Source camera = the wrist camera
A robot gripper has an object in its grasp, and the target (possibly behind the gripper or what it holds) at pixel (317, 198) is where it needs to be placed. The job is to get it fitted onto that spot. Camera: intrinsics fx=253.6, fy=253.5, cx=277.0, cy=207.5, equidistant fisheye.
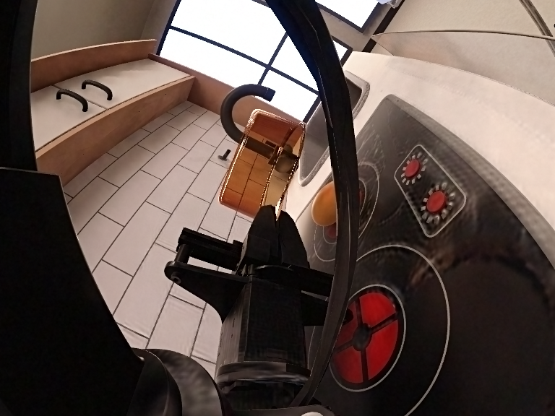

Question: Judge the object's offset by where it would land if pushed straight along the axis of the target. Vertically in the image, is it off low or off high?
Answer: High
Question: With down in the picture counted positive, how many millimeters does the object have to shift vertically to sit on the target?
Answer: 4.7 mm
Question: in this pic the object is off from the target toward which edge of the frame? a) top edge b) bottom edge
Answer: a
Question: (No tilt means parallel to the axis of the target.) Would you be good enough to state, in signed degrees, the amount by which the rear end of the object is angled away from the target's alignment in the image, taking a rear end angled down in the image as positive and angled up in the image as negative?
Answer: +4.8°
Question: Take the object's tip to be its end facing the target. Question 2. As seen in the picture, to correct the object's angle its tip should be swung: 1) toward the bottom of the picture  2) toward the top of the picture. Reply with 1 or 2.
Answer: 1
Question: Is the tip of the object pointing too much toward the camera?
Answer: No
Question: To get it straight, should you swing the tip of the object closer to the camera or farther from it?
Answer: closer
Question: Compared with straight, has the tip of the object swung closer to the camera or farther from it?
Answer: farther
